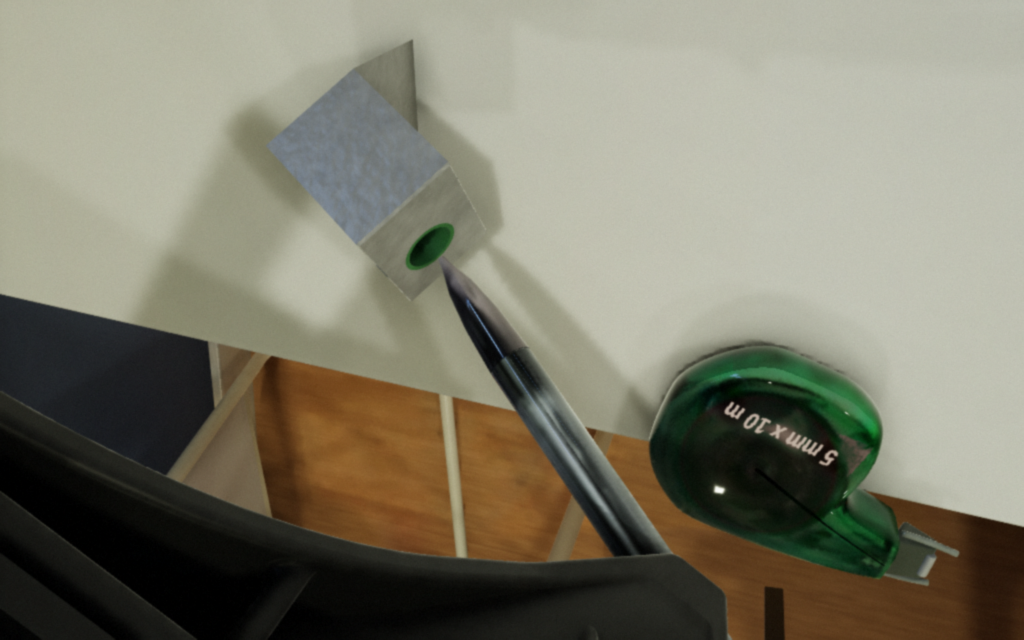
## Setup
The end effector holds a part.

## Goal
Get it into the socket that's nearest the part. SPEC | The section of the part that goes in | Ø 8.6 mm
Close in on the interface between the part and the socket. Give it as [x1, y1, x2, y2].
[380, 180, 580, 380]
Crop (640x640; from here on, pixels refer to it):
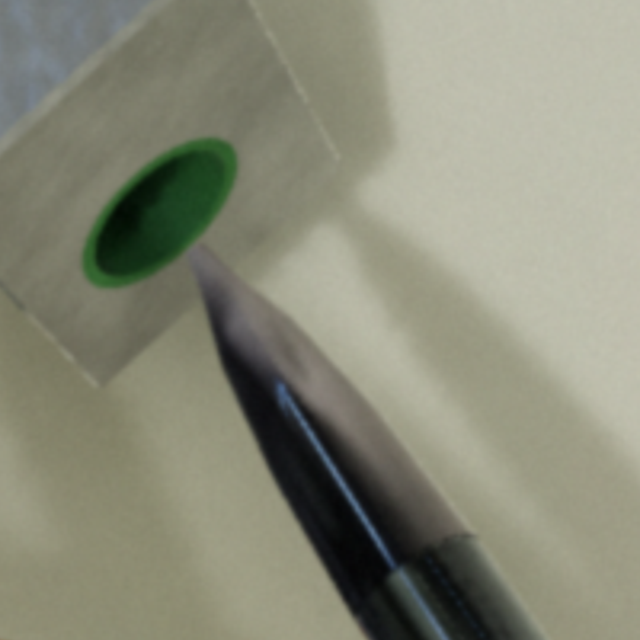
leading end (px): (195, 250)
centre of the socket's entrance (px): (160, 214)
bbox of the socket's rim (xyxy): [94, 150, 225, 276]
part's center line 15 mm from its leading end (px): (320, 432)
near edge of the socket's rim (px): (133, 185)
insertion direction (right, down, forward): [-0.65, -0.68, 0.34]
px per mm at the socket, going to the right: 15.3
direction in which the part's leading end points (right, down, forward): [-0.54, -0.77, 0.34]
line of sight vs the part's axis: 64°
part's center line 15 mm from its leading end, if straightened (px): (348, 410)
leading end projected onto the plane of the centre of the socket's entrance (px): (142, 194)

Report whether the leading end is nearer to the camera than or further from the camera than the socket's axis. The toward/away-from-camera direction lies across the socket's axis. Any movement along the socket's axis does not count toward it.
nearer
